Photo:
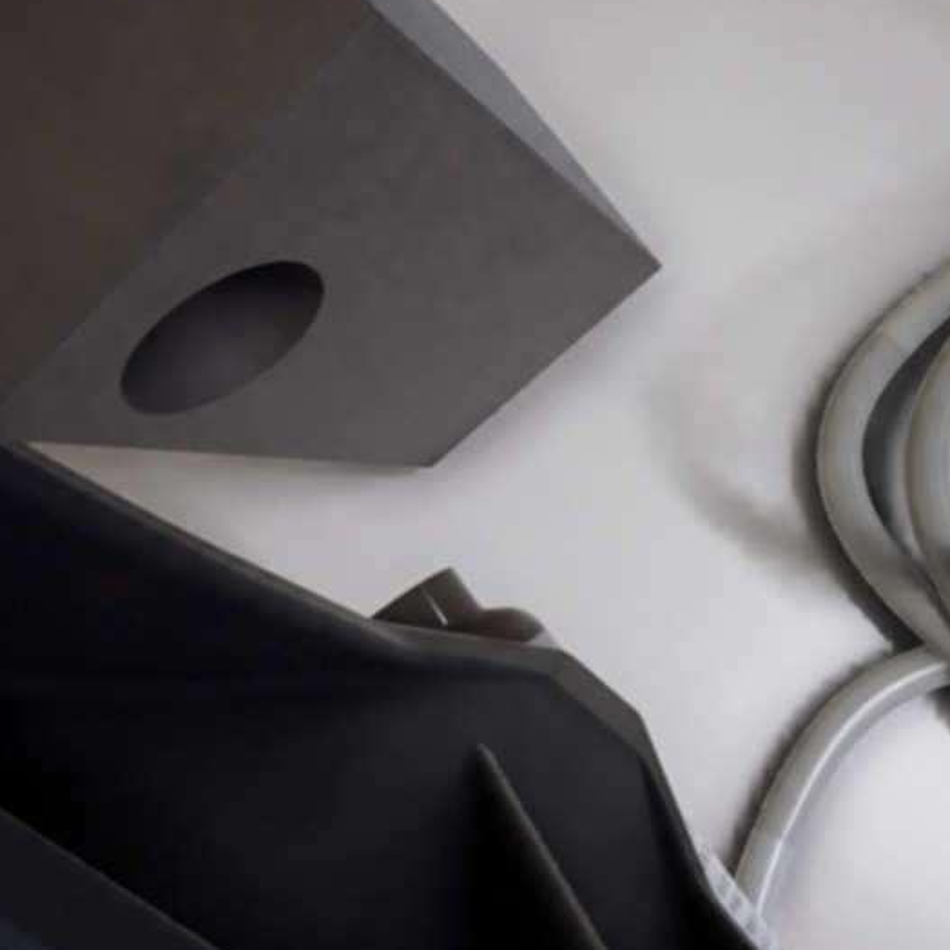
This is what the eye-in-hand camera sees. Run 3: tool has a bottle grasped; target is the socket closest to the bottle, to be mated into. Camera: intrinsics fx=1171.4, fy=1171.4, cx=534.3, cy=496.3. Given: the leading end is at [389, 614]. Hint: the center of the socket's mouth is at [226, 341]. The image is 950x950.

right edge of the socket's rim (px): [322, 278]
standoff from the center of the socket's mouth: 35.6 mm
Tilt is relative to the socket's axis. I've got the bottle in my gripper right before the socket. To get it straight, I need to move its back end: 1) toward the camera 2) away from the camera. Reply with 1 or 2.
1
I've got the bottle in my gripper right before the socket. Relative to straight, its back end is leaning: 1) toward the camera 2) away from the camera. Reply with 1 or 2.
2
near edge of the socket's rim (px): [194, 293]
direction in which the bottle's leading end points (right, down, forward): [-0.60, -0.80, 0.11]
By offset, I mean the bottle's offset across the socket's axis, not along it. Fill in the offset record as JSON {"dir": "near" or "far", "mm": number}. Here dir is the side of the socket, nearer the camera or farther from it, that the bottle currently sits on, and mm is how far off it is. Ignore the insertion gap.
{"dir": "near", "mm": 1.6}
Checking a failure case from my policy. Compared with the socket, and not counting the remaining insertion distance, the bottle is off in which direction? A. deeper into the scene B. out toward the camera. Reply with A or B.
B
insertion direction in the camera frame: [-0.59, -0.78, 0.20]
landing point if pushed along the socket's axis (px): [202, 348]
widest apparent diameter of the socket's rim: 233 px
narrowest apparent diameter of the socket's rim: 104 px
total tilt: 5 degrees
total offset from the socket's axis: 3.0 mm
